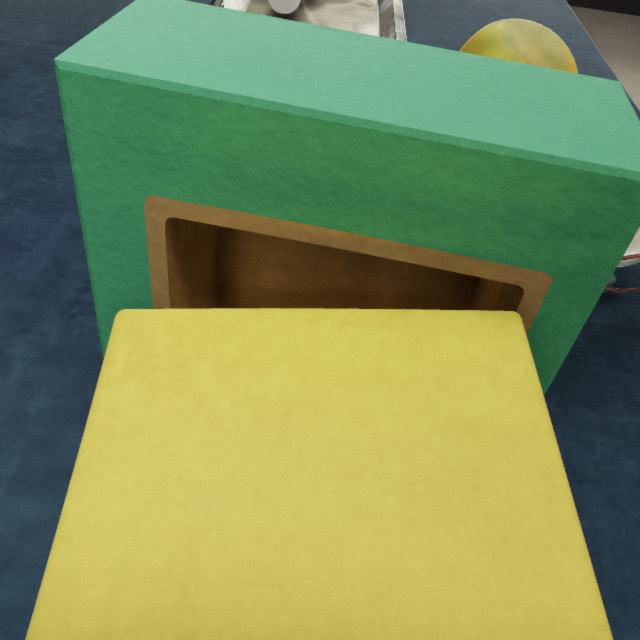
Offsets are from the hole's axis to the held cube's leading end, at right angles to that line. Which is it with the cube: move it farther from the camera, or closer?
Move it farther from the camera, 1 mm.
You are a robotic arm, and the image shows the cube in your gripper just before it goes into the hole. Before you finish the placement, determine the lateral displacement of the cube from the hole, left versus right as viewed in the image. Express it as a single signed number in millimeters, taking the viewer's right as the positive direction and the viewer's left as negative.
+1 mm
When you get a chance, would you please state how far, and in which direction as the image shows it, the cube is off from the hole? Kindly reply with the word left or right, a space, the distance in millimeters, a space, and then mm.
right 1 mm
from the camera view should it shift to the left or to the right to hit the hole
to the left
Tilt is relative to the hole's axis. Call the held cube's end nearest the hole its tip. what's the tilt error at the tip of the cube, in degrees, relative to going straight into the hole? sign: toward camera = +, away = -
+4°
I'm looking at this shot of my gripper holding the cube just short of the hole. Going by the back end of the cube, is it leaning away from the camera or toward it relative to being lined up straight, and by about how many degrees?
Away from the camera, 4°
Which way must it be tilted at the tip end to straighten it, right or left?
right
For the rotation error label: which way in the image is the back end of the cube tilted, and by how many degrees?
Right, 11°
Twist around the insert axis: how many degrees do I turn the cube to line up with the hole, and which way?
6°, clockwise
